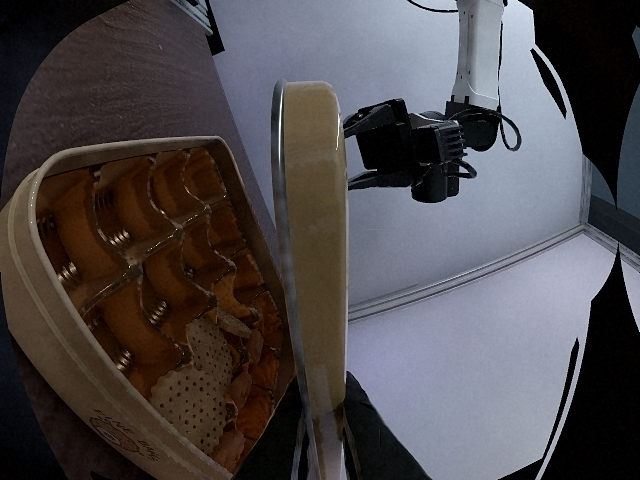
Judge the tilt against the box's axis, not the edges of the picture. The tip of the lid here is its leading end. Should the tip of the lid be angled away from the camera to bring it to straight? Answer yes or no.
yes
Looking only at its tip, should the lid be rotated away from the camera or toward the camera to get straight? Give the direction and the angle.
Away from the camera, 8°
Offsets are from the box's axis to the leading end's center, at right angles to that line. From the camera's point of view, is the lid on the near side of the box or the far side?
The far side.
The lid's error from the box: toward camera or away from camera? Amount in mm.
Away from camera, 12 mm.
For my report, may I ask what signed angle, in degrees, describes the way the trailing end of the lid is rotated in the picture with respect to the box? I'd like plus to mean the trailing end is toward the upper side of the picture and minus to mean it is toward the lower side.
-13°
